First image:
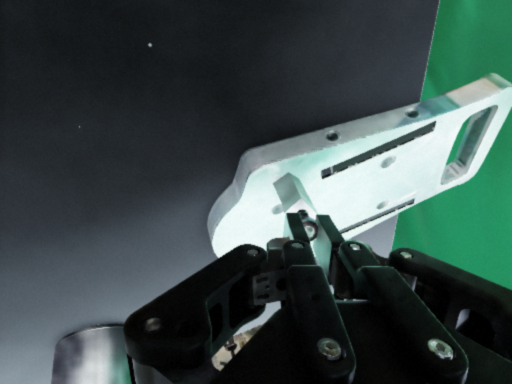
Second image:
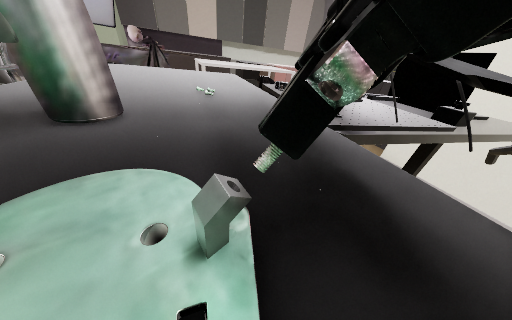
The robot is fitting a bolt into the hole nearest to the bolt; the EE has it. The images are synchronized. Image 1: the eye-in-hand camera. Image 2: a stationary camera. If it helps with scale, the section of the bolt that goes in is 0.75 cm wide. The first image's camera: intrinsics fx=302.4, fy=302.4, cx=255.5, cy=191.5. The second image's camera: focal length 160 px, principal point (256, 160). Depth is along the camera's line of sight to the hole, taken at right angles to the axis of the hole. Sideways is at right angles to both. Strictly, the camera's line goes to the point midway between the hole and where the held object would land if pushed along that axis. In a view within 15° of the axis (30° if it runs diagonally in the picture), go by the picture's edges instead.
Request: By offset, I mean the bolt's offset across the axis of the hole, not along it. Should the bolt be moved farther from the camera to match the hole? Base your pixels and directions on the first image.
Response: Yes
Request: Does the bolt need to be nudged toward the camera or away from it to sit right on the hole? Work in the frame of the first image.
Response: Away from it
